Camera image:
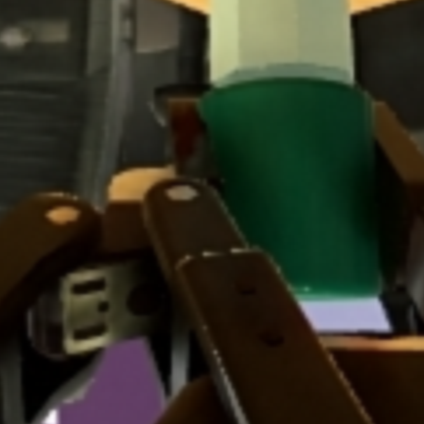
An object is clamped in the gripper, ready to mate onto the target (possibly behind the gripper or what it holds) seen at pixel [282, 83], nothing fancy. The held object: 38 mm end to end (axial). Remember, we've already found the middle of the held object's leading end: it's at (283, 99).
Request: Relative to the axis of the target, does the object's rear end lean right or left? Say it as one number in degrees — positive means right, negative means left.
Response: -1

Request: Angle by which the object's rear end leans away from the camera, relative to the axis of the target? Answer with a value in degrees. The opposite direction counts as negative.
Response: -1

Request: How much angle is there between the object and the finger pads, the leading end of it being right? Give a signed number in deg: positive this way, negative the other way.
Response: 2

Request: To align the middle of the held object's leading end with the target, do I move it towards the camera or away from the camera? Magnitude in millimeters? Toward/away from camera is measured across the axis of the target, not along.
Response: Unclear from this view: probably between 8.0 mm towards and 4.0 mm away. A closer look or another angle would help.
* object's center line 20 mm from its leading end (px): (286, 199)
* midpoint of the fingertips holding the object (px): (269, 142)
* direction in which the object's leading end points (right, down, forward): [0.03, -0.96, 0.29]
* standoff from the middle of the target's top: 3.8 mm
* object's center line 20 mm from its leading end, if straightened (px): (288, 200)
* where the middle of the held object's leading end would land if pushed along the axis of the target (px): (282, 81)
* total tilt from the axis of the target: 2°
